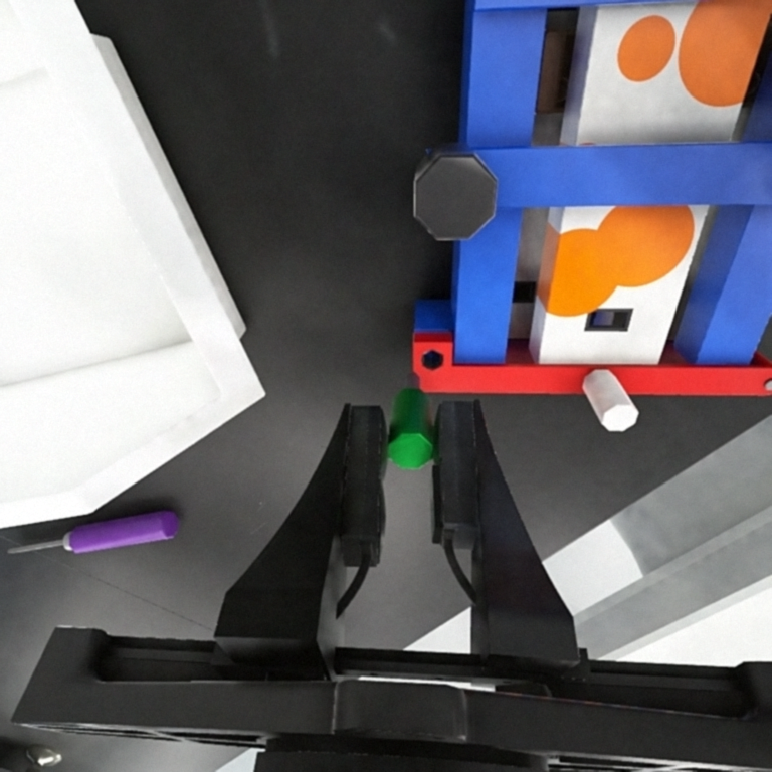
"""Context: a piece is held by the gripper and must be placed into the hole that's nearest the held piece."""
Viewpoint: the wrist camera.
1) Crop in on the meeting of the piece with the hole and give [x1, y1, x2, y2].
[360, 340, 470, 450]
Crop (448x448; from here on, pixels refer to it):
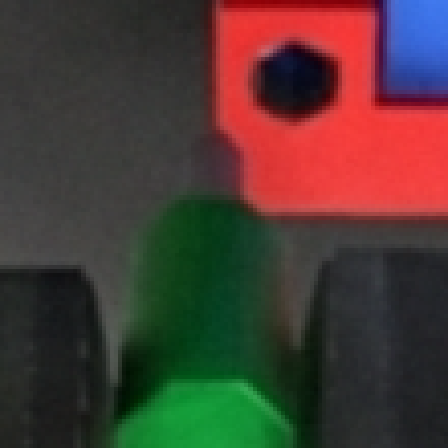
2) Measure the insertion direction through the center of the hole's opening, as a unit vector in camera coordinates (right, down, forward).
[0.07, -0.53, 0.84]
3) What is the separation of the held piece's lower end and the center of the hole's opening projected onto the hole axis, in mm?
6.5 mm
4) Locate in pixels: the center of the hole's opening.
(294, 81)
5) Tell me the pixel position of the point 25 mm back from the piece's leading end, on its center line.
(211, 267)
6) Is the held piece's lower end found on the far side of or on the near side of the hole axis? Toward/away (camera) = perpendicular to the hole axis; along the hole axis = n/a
far side
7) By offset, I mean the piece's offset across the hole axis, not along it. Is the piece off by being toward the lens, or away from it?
Away from the lens, 3.2 mm.
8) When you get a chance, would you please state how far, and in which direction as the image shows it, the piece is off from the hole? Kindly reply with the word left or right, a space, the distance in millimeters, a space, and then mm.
left 7.8 mm
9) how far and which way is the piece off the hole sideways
7.8 mm left
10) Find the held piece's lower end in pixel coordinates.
(216, 139)
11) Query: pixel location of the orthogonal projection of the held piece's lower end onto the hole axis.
(295, 112)
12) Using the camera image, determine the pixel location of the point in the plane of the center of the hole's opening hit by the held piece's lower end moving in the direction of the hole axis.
(217, 107)
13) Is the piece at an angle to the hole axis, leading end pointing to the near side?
no
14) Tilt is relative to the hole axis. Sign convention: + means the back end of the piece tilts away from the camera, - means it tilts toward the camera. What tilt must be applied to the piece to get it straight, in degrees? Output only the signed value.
+4
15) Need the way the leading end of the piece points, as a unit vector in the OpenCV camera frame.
[0.07, -0.48, 0.88]
